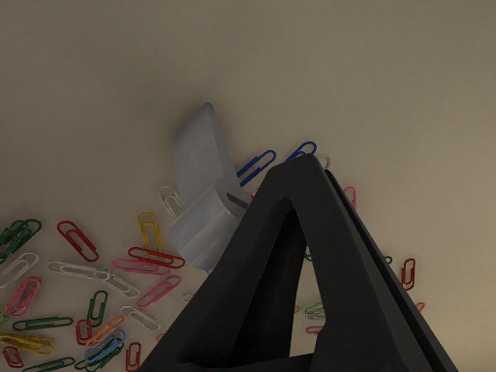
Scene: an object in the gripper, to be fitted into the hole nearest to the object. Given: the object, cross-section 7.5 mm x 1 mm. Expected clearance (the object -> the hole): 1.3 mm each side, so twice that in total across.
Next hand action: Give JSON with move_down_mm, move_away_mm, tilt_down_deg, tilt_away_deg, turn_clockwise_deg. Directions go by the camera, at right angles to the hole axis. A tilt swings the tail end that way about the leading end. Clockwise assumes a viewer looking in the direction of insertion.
{"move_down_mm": -2.1, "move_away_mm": -1.8, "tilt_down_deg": -12, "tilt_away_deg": 0, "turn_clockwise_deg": -8}
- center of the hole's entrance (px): [239, 202]
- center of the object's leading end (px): [249, 202]
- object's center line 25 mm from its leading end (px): [321, 160]
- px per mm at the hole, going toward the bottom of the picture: 3.4
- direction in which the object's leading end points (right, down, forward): [-0.80, 0.48, 0.36]
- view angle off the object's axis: 67.9 degrees
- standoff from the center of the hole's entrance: 1.5 mm
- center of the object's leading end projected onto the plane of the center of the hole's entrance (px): [246, 205]
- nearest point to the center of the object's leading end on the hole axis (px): [242, 198]
